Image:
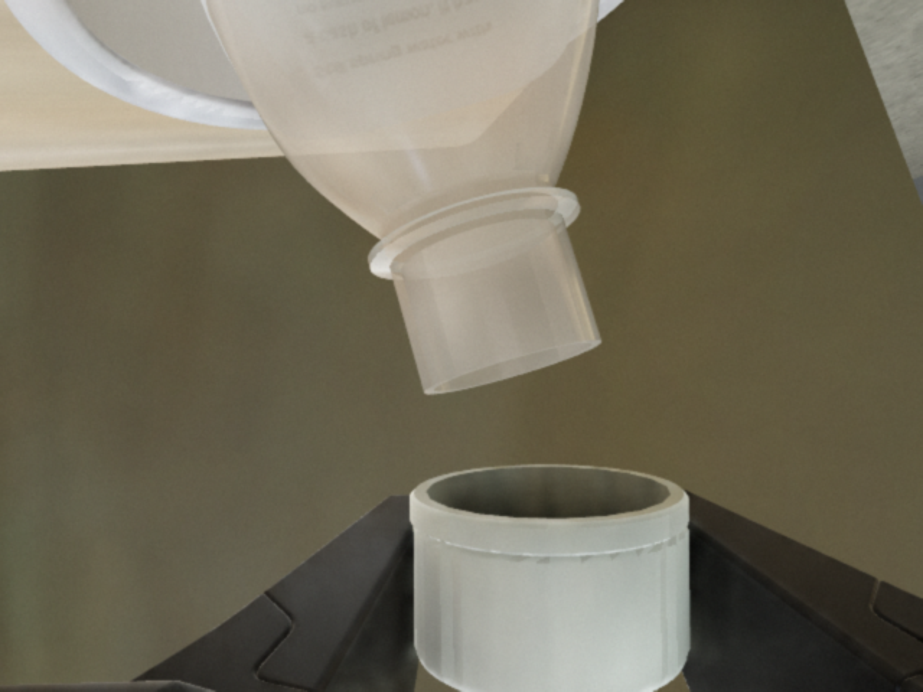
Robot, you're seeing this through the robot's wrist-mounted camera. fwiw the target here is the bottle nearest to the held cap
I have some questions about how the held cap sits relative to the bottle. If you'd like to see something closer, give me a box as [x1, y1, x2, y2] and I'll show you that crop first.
[190, 202, 680, 692]
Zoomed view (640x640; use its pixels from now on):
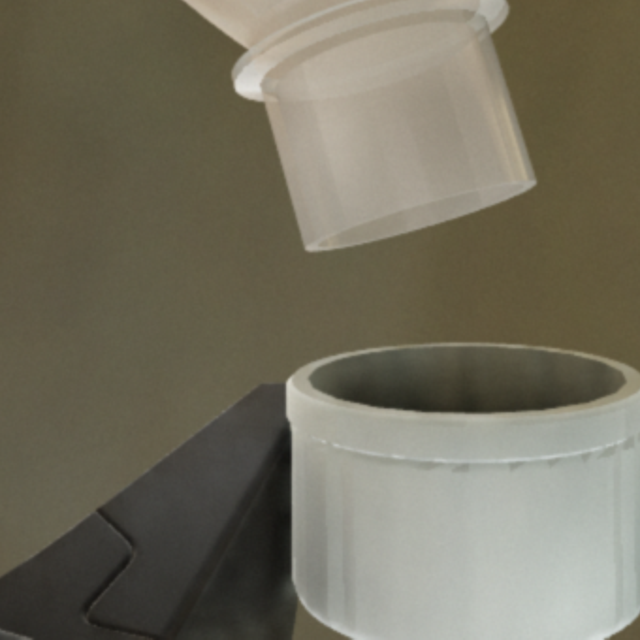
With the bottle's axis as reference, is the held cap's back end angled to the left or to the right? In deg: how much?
left, 15.2°
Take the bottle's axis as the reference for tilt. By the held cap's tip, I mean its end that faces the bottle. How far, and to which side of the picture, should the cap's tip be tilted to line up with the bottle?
15.2° to the left
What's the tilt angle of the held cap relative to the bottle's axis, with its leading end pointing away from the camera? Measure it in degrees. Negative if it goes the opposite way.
-9.7
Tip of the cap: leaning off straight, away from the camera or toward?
Toward
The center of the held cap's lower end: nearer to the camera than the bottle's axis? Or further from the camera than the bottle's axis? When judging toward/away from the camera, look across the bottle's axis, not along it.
nearer
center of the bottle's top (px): (420,217)
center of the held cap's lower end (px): (464,374)
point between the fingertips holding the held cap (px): (433,428)
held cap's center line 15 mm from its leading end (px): (467,537)
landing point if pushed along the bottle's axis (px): (415,206)
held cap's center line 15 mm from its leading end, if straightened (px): (512,540)
